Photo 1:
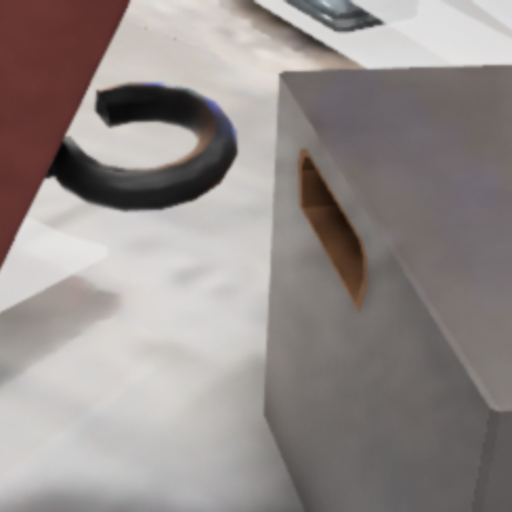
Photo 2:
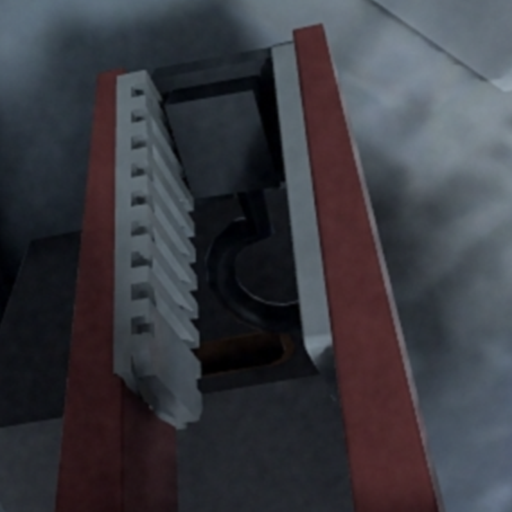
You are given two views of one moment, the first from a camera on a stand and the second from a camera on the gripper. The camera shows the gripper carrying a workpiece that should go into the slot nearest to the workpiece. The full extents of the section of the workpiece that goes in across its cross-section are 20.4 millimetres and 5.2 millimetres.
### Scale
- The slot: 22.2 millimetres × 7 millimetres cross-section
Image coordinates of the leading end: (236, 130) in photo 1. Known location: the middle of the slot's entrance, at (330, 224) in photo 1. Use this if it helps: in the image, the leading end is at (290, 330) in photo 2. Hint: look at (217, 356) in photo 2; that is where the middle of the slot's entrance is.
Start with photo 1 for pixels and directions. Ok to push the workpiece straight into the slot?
No. Swing the workpiece's tail end 5.7° toward the top of the picture and 3.5° nearer to the camera, pivoting on its leading end. Turn it 7.5° anticlockwise, as seen from its tail end. Shift the workpiece 10.7 mm toward the bottom of the picture and 9.5 mm nearer to the camera. Then slide it straight in.
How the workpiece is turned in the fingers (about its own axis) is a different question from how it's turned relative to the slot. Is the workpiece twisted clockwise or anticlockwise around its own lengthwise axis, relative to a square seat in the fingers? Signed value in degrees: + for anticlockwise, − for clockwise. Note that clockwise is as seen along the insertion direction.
-6.4
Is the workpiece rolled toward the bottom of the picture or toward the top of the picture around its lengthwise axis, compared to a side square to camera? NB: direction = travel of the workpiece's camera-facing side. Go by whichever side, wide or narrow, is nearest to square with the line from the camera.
down
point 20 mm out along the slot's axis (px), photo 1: (137, 240)
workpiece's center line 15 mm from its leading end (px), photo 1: (95, 151)
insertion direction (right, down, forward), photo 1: [0.91, -0.13, 0.40]
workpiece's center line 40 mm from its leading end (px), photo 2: (219, 87)
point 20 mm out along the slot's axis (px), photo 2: (179, 259)
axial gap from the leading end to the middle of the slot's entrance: 6.8 mm
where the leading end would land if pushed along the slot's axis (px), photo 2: (301, 364)
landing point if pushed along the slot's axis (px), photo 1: (297, 127)
